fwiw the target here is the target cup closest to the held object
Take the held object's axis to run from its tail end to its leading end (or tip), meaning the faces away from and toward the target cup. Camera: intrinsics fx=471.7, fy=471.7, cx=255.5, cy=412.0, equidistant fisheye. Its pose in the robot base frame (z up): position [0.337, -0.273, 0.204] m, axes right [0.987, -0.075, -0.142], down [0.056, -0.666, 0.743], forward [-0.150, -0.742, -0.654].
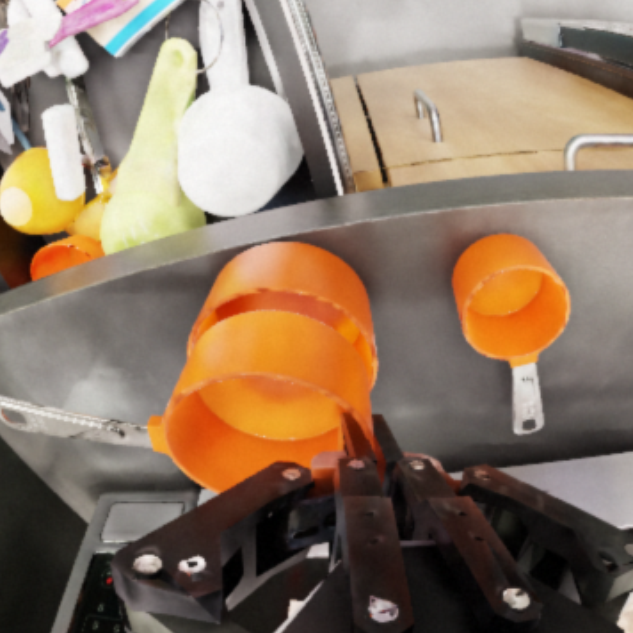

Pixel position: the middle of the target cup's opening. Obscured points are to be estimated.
(280, 368)

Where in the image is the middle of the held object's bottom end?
(277, 382)

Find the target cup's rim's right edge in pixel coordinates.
(370, 383)

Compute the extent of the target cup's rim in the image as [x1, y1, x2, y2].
[192, 293, 372, 427]

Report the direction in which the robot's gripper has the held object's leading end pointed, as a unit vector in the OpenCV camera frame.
[0.14, -0.74, 0.66]

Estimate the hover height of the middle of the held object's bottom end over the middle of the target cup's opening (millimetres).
28

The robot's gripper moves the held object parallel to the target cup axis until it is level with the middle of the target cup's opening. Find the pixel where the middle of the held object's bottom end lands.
(284, 336)

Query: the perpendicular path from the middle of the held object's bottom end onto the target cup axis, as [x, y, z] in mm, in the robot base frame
[-2.2, -19.1, 0.0]

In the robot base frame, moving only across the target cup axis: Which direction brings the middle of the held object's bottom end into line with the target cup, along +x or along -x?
-x

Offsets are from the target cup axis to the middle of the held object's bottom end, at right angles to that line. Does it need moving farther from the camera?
Yes.

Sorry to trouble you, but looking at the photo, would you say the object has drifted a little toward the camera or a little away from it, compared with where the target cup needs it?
toward

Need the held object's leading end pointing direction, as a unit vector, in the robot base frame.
[0.00, -0.01, -1.00]

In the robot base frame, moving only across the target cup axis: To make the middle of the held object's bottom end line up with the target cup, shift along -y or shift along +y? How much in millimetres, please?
19 mm -y
